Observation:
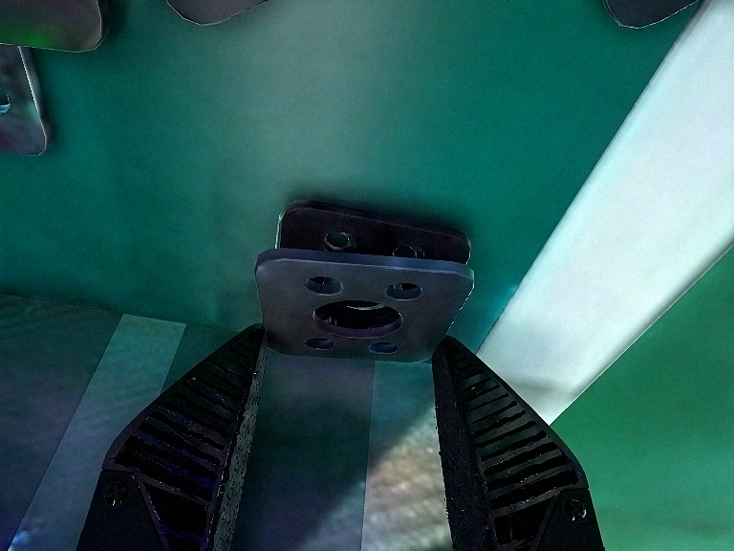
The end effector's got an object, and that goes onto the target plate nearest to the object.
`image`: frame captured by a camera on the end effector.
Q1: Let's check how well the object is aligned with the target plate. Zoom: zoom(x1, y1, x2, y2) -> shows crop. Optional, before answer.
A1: zoom(130, 100, 560, 530)
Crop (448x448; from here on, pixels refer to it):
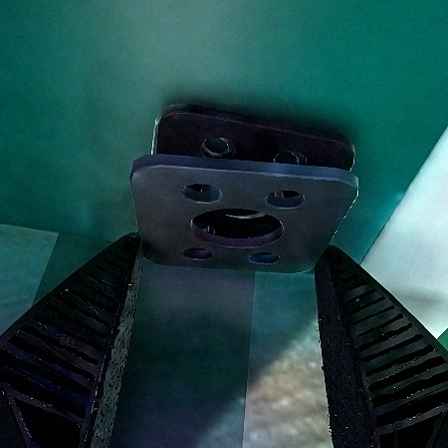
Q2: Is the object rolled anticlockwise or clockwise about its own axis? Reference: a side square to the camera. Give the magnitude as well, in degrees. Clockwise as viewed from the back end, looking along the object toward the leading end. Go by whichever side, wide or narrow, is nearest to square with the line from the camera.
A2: Clockwise, 4°
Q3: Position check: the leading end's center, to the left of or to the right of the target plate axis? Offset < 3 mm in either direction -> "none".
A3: none
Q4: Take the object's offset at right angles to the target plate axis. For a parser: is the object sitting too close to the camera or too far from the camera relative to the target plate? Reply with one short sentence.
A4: It is too close to the camera.
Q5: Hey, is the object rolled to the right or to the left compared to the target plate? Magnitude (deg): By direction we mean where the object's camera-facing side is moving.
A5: Left, 4°
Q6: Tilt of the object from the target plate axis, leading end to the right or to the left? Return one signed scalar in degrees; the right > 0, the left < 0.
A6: -4
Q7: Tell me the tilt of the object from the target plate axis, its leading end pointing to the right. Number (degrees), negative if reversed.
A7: -4
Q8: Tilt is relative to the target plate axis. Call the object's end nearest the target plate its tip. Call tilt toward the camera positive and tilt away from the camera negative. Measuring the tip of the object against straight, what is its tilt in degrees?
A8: +12°
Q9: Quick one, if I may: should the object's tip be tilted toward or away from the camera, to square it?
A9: Away
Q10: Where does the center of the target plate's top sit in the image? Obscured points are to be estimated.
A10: (241, 200)
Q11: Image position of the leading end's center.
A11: (237, 219)
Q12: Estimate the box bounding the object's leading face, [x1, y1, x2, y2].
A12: [128, 151, 366, 266]
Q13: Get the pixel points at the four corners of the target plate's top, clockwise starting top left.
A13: (158, 104), (365, 145), (302, 270), (145, 243)
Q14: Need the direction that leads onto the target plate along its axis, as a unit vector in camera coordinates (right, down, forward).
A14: [0.07, -0.74, 0.67]
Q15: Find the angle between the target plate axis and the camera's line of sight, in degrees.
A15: 50°
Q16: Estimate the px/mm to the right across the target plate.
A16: 3.5
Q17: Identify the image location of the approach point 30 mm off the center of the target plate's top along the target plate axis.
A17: (232, 292)
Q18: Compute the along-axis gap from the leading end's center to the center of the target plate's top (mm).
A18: 13 mm
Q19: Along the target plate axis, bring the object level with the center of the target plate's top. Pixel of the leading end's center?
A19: (241, 184)
